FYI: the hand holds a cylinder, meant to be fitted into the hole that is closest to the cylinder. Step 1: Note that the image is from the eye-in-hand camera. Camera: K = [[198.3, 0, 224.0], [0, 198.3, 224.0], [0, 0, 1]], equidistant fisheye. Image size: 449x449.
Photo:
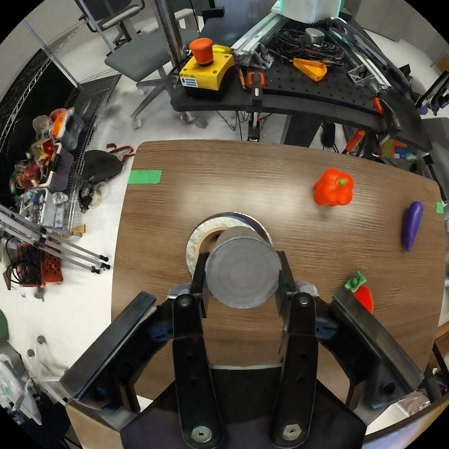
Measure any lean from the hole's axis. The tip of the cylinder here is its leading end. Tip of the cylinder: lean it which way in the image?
Right
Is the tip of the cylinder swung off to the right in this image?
No.
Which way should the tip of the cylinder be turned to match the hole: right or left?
Right
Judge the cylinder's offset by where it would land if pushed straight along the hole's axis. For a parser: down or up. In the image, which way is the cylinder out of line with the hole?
up
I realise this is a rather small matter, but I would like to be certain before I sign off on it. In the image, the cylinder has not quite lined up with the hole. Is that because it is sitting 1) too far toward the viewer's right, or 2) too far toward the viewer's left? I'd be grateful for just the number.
1
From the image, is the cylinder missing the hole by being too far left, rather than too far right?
No
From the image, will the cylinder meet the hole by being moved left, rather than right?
Yes
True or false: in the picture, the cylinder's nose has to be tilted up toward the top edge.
False
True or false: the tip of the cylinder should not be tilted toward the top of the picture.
True
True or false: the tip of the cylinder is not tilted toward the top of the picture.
False
